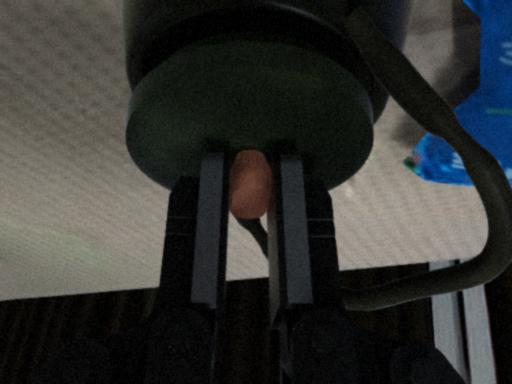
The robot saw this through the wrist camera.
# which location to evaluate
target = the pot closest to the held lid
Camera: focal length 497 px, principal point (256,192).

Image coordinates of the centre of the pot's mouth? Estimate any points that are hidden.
(255,101)

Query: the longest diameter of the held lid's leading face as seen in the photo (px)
201 px

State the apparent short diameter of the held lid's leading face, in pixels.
128 px

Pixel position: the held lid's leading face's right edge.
(347,111)

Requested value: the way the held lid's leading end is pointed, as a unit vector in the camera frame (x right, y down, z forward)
[-0.01, -0.88, 0.48]

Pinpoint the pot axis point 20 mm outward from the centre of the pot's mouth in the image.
(248,158)

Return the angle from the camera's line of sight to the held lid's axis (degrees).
52°

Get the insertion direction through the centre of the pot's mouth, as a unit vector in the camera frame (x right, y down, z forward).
[0.09, -0.87, 0.48]

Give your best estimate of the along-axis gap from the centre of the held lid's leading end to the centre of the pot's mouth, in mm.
5.4 mm

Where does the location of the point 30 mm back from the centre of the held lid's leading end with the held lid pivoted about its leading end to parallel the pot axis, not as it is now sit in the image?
(238,200)

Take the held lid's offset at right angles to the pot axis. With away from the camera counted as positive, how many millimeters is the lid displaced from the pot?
-4.0 mm

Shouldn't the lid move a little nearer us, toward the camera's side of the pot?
No

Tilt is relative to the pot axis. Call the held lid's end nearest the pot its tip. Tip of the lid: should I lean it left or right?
Right.

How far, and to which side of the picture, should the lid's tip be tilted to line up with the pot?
6° to the right

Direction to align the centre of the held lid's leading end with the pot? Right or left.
Right

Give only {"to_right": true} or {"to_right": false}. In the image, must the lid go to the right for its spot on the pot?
{"to_right": true}
